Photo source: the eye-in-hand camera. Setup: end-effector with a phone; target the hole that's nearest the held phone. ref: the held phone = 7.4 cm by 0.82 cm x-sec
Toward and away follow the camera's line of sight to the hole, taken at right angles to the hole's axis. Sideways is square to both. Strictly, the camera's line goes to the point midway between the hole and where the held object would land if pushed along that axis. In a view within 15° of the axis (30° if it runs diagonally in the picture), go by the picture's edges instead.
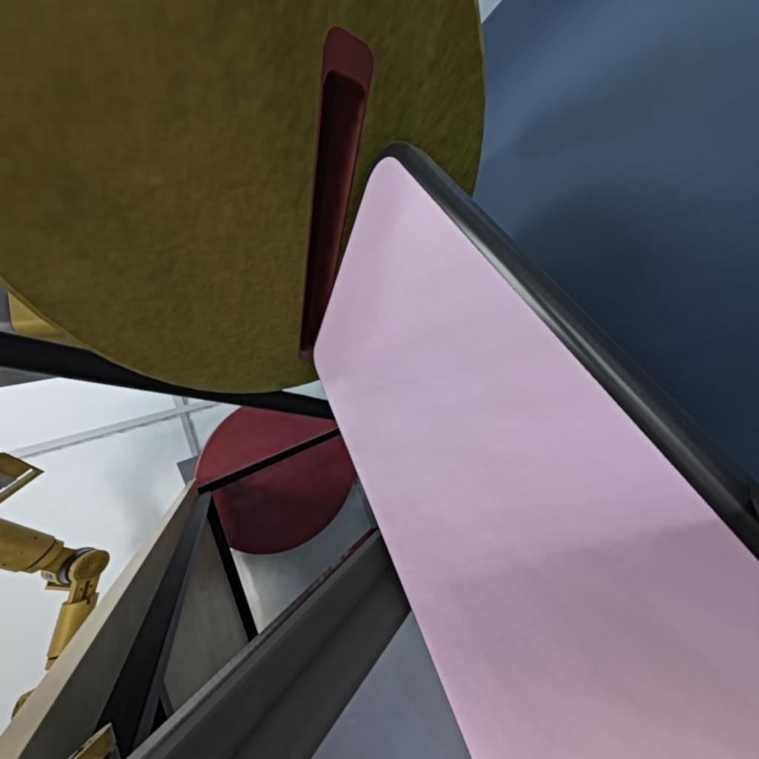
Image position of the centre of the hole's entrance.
x=322, y=263
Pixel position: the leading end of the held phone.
x=342, y=282
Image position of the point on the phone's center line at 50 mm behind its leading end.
x=418, y=425
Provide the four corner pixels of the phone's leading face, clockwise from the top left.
x=372, y=145, x=401, y=159, x=328, y=347, x=310, y=348
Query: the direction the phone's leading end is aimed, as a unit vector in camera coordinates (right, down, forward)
[-0.42, -0.83, 0.36]
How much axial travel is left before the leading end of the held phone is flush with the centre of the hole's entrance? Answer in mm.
7 mm
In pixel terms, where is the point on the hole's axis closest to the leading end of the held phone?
x=332, y=275
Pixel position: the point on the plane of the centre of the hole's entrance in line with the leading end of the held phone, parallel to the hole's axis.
x=332, y=270
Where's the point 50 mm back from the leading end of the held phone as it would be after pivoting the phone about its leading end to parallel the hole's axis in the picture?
x=446, y=405
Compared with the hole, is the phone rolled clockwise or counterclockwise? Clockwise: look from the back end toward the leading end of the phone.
Clockwise
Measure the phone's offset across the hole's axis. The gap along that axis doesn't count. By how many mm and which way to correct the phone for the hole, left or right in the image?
1 mm left
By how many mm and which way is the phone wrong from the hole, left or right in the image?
1 mm right
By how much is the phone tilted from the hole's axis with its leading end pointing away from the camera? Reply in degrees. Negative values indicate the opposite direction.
-2
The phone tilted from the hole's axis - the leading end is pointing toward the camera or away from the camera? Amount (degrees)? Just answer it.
Toward, 2°
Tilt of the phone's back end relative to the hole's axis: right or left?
Left
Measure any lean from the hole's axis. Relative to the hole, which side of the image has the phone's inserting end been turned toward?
Right
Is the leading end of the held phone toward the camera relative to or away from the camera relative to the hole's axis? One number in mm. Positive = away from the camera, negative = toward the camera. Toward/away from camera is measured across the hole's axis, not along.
5
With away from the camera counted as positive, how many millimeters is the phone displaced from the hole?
5 mm
